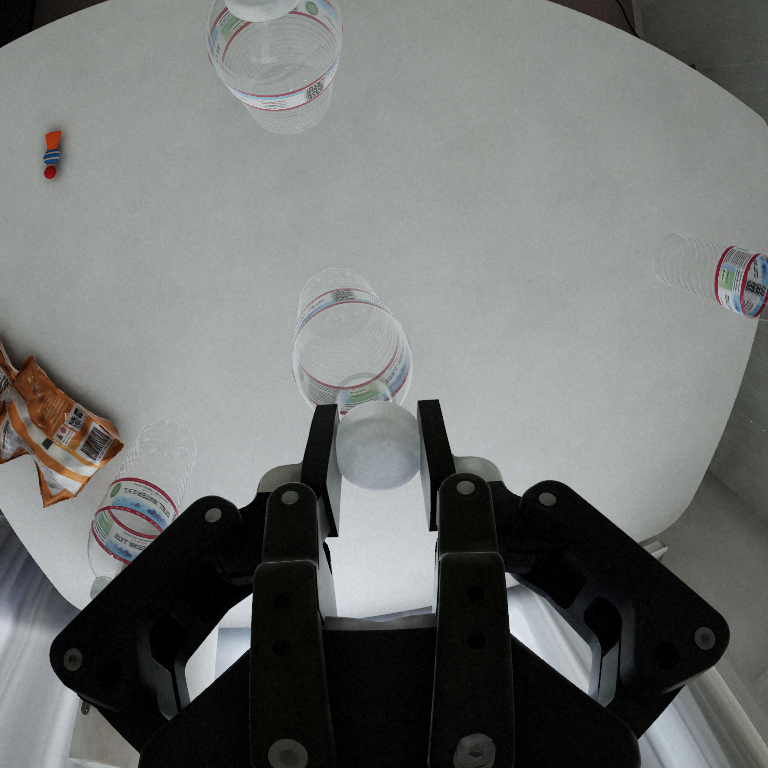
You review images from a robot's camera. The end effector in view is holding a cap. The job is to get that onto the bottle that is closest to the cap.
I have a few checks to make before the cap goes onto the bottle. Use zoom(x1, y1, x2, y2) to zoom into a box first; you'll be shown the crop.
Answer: zoom(270, 340, 450, 520)
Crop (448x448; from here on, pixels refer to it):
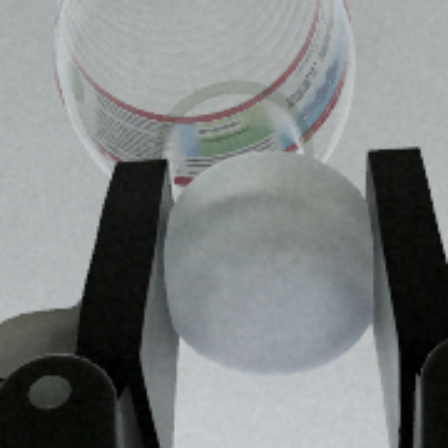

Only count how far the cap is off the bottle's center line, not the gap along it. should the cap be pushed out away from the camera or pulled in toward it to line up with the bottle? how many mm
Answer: pushed out away from the camera, 7 mm

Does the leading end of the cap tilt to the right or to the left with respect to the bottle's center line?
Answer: Right

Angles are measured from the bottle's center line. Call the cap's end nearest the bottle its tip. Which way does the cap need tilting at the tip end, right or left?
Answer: Left

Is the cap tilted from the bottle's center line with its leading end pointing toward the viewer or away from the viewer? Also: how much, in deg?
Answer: 7 degrees away

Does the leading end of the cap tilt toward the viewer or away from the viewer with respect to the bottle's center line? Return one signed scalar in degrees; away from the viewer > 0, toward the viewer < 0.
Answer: 7
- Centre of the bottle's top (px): (242,187)
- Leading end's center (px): (271,247)
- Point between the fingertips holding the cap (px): (268,212)
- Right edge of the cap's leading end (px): (375,222)
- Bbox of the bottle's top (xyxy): [173, 125, 310, 245]
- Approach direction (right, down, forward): [-0.19, -0.43, 0.88]
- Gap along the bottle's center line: 29 mm
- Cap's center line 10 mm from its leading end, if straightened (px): (285,291)
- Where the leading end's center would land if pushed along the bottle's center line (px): (239,146)
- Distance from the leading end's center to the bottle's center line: 7 mm
